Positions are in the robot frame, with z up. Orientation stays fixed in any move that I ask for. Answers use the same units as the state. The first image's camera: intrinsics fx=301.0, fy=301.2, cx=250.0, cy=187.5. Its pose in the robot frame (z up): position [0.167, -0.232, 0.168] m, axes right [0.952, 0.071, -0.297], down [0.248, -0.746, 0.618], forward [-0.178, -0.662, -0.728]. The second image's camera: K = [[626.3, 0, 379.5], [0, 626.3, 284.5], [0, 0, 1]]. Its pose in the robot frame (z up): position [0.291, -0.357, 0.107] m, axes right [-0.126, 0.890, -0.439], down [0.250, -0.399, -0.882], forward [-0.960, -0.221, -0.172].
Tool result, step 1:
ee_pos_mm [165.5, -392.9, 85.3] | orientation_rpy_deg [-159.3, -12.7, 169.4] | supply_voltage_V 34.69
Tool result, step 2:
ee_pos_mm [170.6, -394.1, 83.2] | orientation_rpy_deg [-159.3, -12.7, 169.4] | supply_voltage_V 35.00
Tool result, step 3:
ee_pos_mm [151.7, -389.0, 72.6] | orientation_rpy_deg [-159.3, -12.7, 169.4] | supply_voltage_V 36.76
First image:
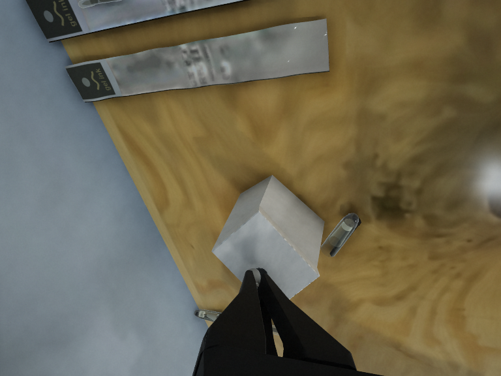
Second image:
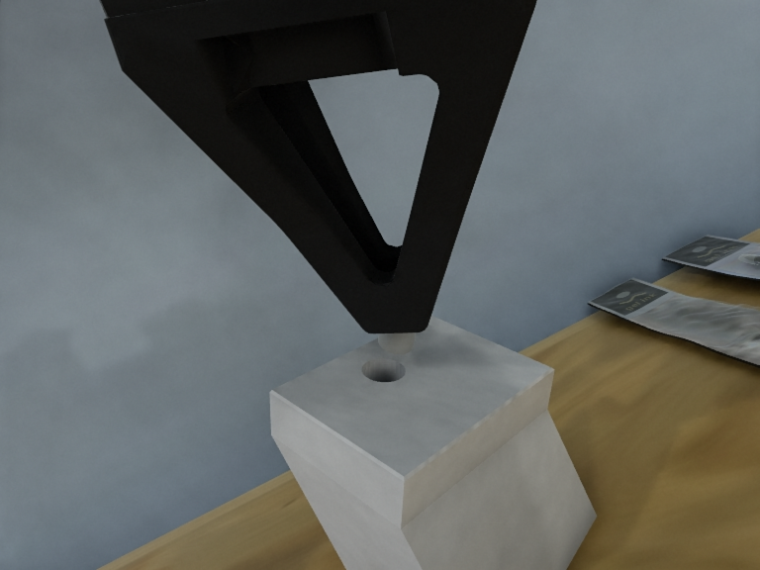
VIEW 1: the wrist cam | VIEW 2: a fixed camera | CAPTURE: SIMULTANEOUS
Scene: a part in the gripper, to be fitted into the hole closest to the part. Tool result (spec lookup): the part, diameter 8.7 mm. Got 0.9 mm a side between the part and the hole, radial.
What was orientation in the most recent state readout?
[-159.3, -12.7, 169.4]
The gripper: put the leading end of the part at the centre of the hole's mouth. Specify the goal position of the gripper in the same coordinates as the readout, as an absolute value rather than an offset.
[155.2, -393.9, 68.4]
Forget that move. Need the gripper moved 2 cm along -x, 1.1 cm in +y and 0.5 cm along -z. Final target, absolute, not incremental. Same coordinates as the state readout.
[131.7, -378.0, 67.6]
